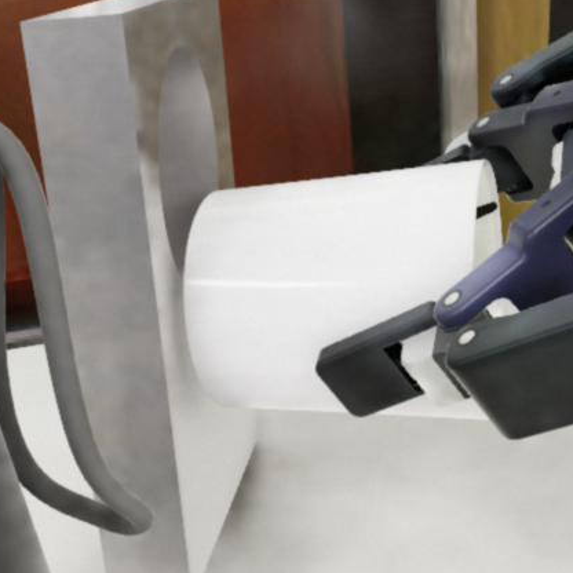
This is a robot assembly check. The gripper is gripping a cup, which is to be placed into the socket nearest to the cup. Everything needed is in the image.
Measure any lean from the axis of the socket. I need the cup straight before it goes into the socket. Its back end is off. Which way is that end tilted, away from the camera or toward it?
Toward the camera.
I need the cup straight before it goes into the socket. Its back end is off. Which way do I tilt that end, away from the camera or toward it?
Away from the camera.
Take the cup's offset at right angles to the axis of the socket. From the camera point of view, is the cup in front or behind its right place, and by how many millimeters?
Behind, 7 mm
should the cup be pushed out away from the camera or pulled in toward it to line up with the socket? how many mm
pulled in toward the camera, 7 mm
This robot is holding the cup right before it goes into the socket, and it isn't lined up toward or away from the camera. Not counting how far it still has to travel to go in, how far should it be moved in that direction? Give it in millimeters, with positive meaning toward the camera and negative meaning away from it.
+7 mm
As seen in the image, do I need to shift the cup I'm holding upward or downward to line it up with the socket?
upward
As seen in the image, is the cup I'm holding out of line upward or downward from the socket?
downward
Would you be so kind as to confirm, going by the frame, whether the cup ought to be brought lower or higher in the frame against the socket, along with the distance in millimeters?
Higher, 39 mm
